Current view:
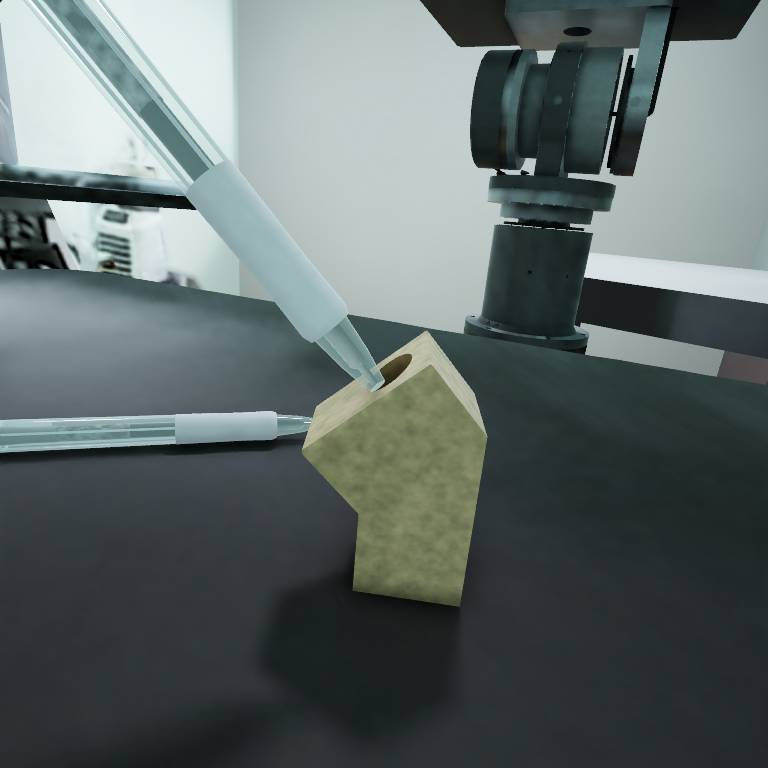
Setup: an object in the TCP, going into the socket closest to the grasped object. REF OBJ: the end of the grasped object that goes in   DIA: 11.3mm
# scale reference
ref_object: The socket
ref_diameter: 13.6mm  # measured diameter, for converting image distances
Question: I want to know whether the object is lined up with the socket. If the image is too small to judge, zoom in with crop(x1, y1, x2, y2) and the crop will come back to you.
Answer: crop(240, 290, 460, 510)
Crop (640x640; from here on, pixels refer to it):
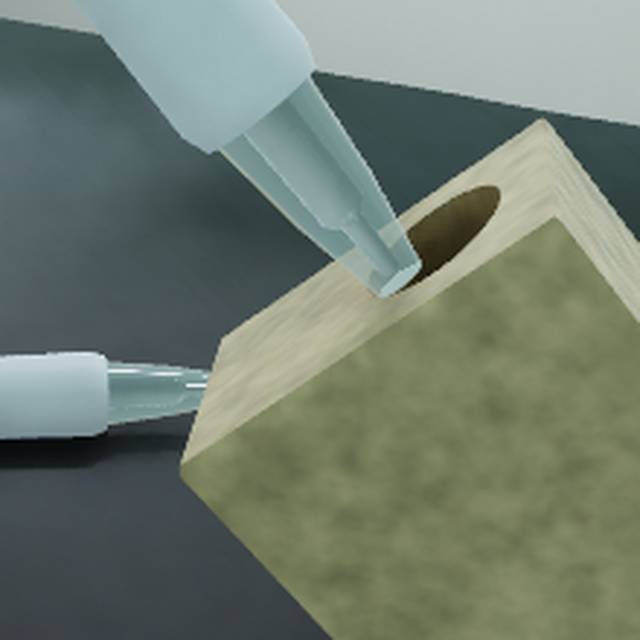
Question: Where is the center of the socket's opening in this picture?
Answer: (433, 240)
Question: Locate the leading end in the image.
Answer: (400, 279)
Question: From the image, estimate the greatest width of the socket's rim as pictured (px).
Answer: 168 px
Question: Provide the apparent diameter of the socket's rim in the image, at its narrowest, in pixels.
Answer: 51 px
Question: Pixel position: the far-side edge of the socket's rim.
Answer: (416, 222)
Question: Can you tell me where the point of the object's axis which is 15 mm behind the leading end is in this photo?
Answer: (278, 130)
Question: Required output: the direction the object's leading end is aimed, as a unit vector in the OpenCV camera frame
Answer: [0.61, 0.75, 0.25]
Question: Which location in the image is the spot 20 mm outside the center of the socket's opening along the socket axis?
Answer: (278, 48)
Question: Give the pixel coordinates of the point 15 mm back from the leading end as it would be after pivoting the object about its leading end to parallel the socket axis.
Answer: (278, 132)
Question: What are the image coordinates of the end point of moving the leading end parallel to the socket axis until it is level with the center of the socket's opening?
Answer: (407, 288)
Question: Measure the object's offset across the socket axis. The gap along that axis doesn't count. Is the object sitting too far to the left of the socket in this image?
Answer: Yes
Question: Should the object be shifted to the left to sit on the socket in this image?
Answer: No
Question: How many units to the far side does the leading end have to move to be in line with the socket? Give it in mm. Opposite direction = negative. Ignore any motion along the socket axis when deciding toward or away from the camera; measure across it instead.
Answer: 5.5
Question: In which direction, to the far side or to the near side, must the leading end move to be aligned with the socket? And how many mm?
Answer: far side, 5.5 mm
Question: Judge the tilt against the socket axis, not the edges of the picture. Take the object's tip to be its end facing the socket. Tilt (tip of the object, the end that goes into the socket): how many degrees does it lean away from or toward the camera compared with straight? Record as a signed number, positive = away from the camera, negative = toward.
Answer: -4°
